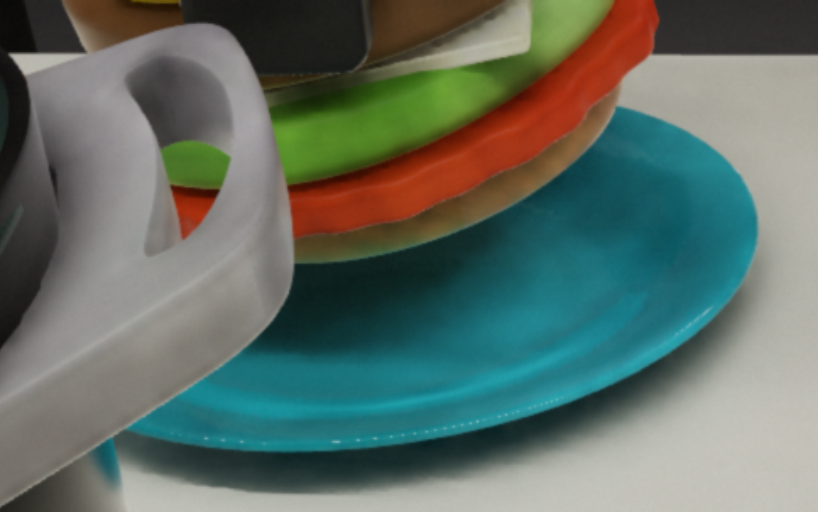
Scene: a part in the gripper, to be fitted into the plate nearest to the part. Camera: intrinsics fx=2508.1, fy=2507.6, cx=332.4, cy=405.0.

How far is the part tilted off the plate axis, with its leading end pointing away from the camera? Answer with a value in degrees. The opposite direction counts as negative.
4

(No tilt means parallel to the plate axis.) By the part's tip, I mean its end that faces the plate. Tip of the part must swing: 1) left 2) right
1

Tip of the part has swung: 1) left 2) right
2

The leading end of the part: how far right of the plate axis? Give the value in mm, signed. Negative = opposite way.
5.1

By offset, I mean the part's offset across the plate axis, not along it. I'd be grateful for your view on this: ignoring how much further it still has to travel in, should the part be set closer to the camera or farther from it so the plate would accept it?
closer
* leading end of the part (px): (405, 149)
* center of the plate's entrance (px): (386, 256)
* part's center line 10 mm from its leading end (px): (384, 86)
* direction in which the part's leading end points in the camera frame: [0.30, 0.80, 0.53]
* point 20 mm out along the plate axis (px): (359, 119)
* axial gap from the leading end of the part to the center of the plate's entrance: 8.0 mm
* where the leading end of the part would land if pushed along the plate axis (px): (414, 201)
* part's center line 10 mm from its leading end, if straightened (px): (392, 82)
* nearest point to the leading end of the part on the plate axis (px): (376, 202)
